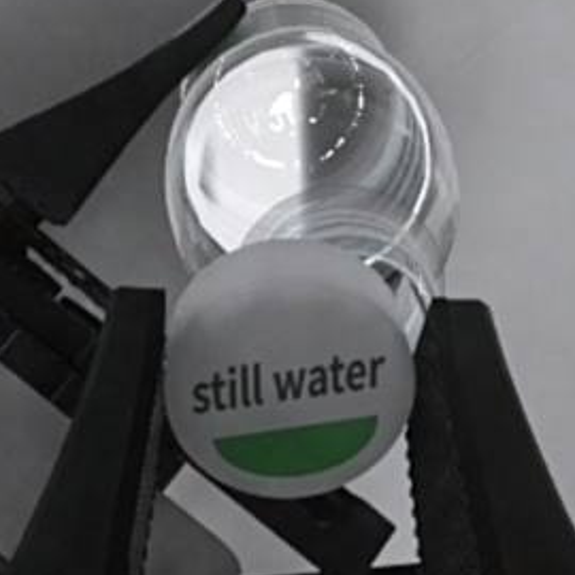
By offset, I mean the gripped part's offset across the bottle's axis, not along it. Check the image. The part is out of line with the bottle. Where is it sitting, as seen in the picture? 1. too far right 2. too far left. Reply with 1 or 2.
2
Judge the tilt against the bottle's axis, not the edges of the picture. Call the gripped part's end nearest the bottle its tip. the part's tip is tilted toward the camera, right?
yes
